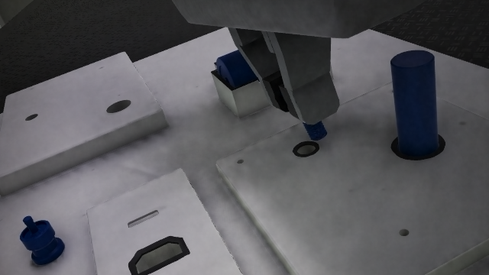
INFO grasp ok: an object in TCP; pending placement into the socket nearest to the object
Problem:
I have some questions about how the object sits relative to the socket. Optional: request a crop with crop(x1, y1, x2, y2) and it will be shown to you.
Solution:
crop(270, 80, 370, 180)
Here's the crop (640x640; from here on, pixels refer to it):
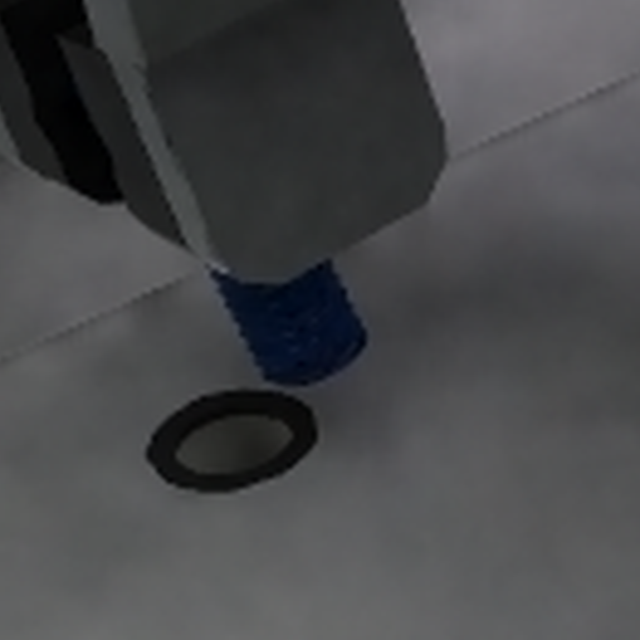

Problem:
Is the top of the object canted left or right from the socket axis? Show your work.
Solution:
Lower end at [315, 357]
10 mm back along its center line: [259, 246]
If it were straight, that would be at [292, 242]
The difference has a component of 32.9 px left
At about 14.07 px/mm, that's 32.9 / 14.07 = 2.3 mm
Its top leans asin(2.3 / 10) = 13° that way, so its lower end points right
So: left

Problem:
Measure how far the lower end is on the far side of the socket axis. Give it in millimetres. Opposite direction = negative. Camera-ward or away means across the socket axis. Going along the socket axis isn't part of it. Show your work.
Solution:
Lower end at [315, 357], socket at [232, 438]
Gap along the axis ≈ 3.6 mm
Pushed straight in, it lands at [323, 398]
Its miss has a component of 21.1 px away from the camera
Scale that way ≈ 7.46 px/mm
Offset = 21.1 / 7.46 = 2.8 mm
So: 2.8
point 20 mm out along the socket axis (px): [180, 206]
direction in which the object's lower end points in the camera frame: [0.47, 0.80, 0.37]
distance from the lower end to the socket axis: 7.7 mm
